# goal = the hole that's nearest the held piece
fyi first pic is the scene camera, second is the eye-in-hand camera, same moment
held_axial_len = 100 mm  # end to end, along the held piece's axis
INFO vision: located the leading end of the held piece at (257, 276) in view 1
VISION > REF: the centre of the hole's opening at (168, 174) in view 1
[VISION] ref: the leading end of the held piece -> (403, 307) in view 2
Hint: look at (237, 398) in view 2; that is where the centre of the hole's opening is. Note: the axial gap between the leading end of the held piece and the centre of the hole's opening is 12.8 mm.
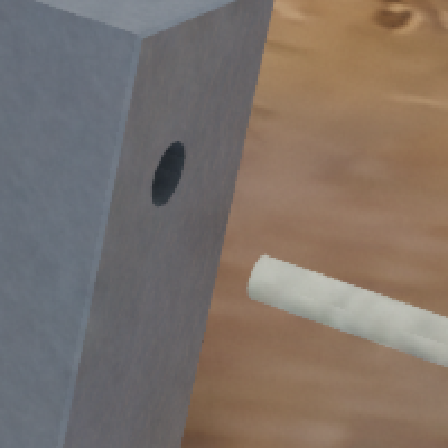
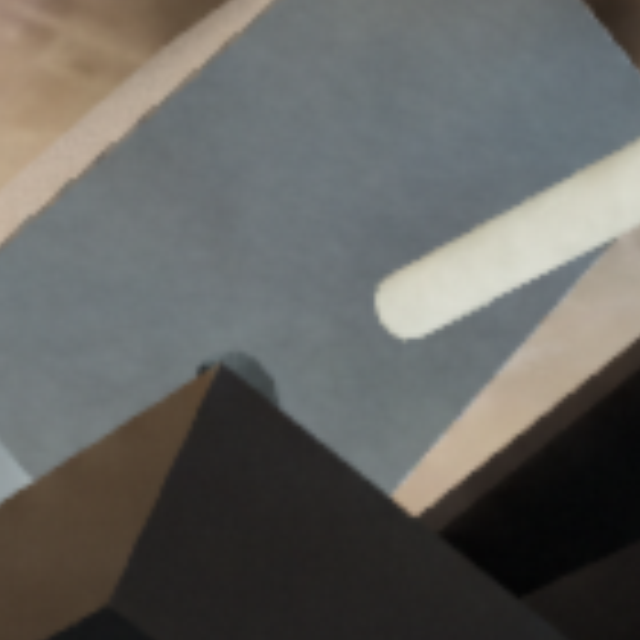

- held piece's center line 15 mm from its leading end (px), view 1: (389, 322)
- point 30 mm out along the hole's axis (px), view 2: (481, 268)
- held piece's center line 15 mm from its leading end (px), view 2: (530, 239)
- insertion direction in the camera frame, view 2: [-0.56, 0.38, 0.74]
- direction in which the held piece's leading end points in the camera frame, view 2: [-0.56, 0.38, 0.74]
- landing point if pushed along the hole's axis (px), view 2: (304, 359)
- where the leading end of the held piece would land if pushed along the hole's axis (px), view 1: (149, 238)
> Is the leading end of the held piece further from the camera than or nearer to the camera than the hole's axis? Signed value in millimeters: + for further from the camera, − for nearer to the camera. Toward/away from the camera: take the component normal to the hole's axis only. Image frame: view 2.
7
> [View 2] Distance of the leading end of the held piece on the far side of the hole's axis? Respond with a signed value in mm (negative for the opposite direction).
7
